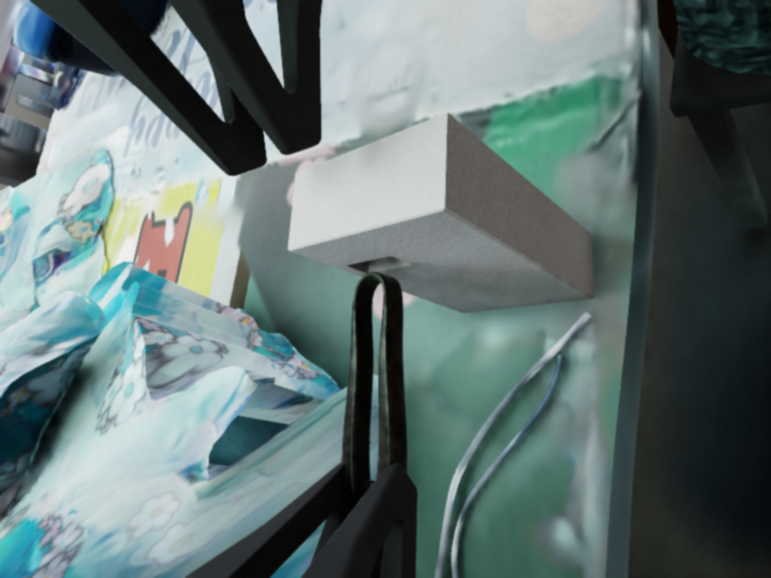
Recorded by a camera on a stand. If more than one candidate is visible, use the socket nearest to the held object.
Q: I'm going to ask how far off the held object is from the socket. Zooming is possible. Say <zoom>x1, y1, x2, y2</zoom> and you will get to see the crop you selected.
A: <zoom>260, 210, 530, 480</zoom>
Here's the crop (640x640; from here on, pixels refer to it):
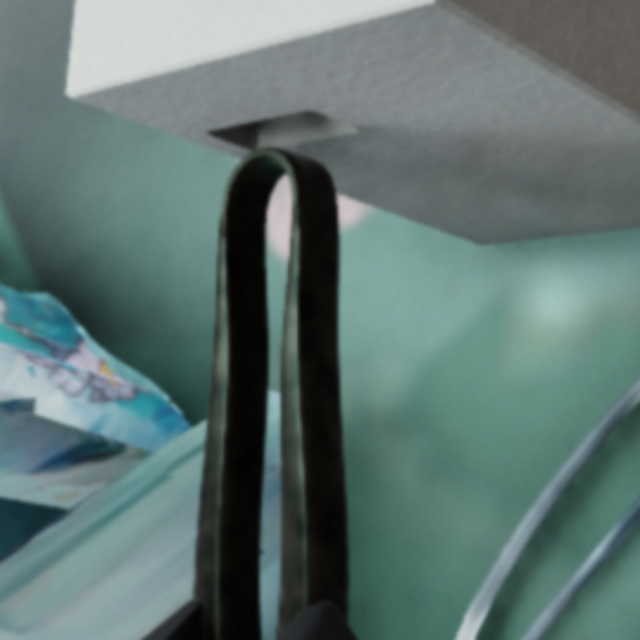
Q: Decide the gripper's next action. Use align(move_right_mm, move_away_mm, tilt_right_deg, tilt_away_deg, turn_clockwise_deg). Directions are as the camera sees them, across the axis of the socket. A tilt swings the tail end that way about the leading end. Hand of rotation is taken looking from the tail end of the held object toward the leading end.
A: align(0.1, -0.2, -2, -2, 4)
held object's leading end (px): (279, 151)
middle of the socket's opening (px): (281, 131)
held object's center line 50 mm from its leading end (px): (271, 500)
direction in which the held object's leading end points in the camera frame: [0.02, -0.97, 0.22]
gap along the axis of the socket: 0.30 cm
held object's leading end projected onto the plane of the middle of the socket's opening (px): (281, 132)
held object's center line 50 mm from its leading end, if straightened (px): (259, 500)
